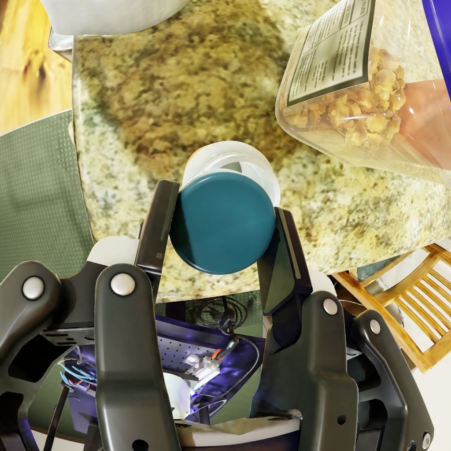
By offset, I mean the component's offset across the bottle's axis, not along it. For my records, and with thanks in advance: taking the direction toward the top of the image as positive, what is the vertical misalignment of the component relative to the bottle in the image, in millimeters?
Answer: -6.1 mm
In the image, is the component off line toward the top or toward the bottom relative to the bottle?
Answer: Toward the bottom
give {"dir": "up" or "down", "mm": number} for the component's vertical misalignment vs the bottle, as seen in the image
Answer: {"dir": "down", "mm": 6.1}
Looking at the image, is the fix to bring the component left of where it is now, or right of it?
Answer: The fix is to bring it right.
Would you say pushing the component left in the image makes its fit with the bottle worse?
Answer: Yes
